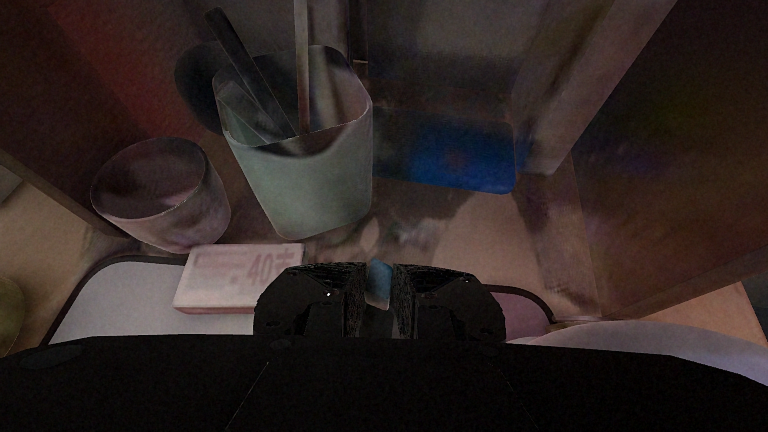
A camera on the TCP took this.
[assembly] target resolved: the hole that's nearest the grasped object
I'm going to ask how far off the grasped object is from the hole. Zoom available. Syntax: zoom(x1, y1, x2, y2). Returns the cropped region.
zoom(320, 230, 470, 380)
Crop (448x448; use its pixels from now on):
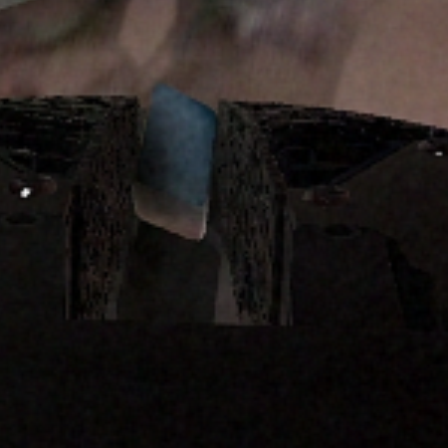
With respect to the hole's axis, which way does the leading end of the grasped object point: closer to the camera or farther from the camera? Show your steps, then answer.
If it were straight, the grasped object would be seen about 19° from end-on
It's seen about 23° from end-on
Its tail end leans 23 - 19 = 4° farther from the camera, so its leading end points closer to the camera
Answer: Closer
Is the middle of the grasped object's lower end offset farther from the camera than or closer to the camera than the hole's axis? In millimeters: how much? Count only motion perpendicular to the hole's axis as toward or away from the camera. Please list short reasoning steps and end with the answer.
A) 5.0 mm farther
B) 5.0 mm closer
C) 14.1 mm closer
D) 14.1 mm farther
Leading end at x=177, y=180, hole at x=173, y=273
Gap along the axis ≈ 6.2 mm
Pushed straight in, it lands at x=176, y=192
Its miss has a component of 81.1 px farther from the camera
Scale that way ≈ 5.76 px/mm
Offset = 81.1 / 5.76 = 14.1 mm
Answer: D
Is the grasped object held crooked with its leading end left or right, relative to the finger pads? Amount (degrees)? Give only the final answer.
0 degrees
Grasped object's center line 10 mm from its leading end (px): x=178, y=156
